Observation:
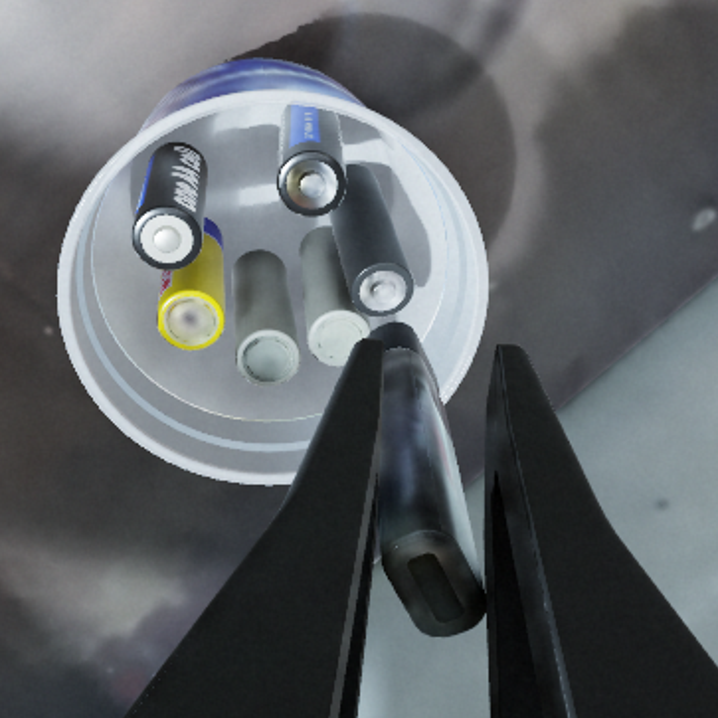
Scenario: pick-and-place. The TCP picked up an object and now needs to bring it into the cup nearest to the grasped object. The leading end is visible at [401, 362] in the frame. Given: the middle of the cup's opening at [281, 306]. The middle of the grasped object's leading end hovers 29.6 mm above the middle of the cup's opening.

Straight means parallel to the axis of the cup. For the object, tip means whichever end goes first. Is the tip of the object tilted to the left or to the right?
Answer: The tip is tilted to the right.
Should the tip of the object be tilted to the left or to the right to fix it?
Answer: The tip should be tilted to the left.
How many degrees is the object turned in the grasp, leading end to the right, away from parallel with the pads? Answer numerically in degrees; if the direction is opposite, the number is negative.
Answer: -5
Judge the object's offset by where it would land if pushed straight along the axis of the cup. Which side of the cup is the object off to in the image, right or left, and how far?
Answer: Right, 18.4 mm
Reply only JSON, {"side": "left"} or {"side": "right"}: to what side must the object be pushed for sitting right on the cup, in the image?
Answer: {"side": "left"}
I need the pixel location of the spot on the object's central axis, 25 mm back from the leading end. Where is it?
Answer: [413, 443]
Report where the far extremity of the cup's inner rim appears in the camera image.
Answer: [326, 469]
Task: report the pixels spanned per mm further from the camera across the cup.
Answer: 4.8
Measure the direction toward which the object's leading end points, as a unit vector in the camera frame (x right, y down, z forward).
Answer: [-0.08, -0.48, 0.88]
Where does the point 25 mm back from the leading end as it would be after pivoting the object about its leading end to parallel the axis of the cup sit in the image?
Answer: [428, 439]
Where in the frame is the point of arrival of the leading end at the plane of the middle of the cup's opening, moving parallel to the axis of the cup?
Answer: [376, 293]
